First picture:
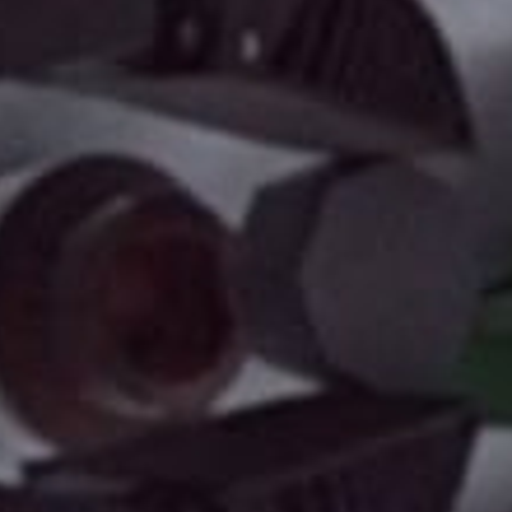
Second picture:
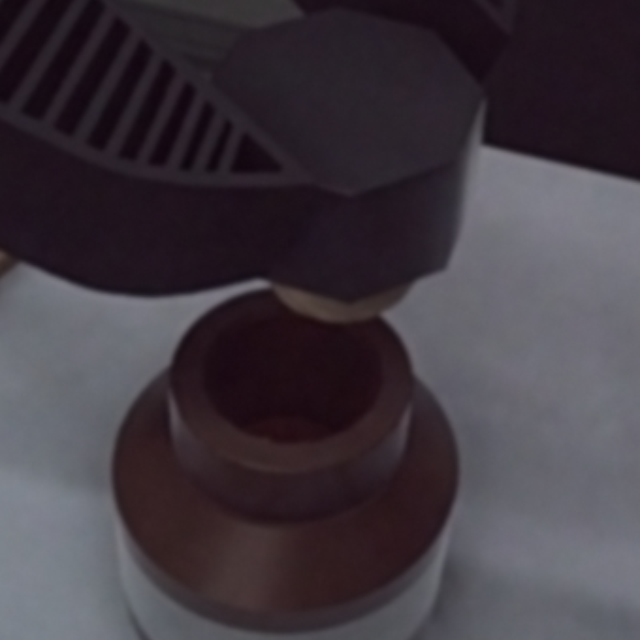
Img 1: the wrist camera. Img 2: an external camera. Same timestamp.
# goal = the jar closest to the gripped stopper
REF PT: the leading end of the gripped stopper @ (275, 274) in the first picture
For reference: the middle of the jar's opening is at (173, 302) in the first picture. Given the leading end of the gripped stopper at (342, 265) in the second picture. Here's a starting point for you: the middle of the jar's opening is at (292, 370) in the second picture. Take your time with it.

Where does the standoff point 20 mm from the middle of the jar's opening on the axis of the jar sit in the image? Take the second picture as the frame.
(297, 271)
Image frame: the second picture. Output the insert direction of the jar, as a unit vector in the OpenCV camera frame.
[-0.12, 0.72, 0.68]
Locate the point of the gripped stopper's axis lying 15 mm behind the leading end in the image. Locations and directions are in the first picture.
(334, 274)
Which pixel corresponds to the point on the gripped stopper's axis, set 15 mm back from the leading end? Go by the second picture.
(342, 181)
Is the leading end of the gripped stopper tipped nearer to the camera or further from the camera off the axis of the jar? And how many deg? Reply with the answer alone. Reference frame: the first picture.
further, 1°
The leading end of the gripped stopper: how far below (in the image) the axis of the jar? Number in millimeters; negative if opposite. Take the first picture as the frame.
-2.5
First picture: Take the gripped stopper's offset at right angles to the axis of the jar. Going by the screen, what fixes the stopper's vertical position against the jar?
Bring it lower
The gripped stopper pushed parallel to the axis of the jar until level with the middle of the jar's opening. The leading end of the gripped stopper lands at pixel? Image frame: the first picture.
(198, 283)
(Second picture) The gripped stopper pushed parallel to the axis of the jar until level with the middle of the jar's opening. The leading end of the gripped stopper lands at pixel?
(332, 377)
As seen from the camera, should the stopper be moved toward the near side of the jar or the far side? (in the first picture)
near
